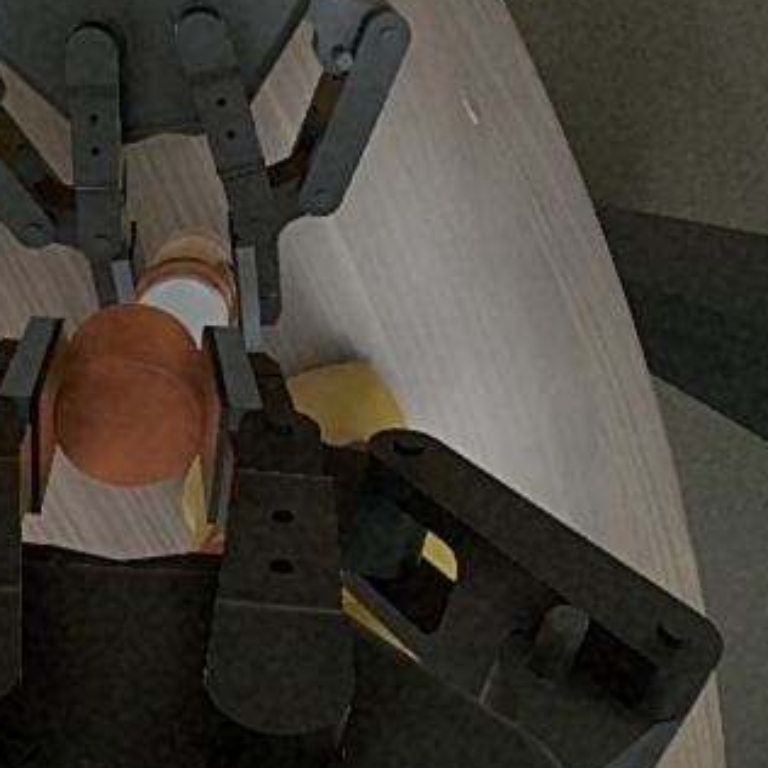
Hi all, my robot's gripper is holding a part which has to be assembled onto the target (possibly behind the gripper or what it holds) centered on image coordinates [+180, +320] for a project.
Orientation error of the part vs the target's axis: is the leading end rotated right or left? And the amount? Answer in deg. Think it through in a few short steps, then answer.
Leading end at (132, 366)
20 mm back along its center line: (130, 413)
If it were straight, that would be at (118, 395)
The difference has a component of 11.5 px right
At about 5.6 px/mm, that's 11.5 / 5.6 = 2.1 mm
Its rear end leans asin(2.1 / 20) = 6° that way, so its leading end points left
Answer: left, 6 degrees

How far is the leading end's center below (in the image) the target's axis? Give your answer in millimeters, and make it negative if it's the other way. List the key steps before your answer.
Leading end at (132, 366), target at (180, 320)
Gap along the axis ≈ 37.3 mm
Pushed straight on, it lands at (151, 326)
Its miss has a component of 6.1 px down in the image
Scale that way ≈ 3.98 px/mm
Offset = 6.1 / 3.98 = 1.5 mm
Answer: +1.5

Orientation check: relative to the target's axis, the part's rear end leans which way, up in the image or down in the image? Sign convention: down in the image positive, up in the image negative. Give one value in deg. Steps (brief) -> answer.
Leading end at (132, 366)
20 mm back along its center line: (130, 413)
If it were straight, that would be at (118, 395)
The difference has a component of 18.3 px down in the image
At about 5.32 px/mm, that's 18.3 / 5.32 = 3.4 mm
Its rear end leans asin(3.4 / 20) = 10° that way, so its leading end points up in the image
Answer: +10

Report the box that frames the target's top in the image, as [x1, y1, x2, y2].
[135, 275, 227, 365]

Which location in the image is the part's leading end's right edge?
(200, 365)

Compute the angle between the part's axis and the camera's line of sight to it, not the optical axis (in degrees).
25 degrees

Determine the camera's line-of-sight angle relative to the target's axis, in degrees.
13 degrees
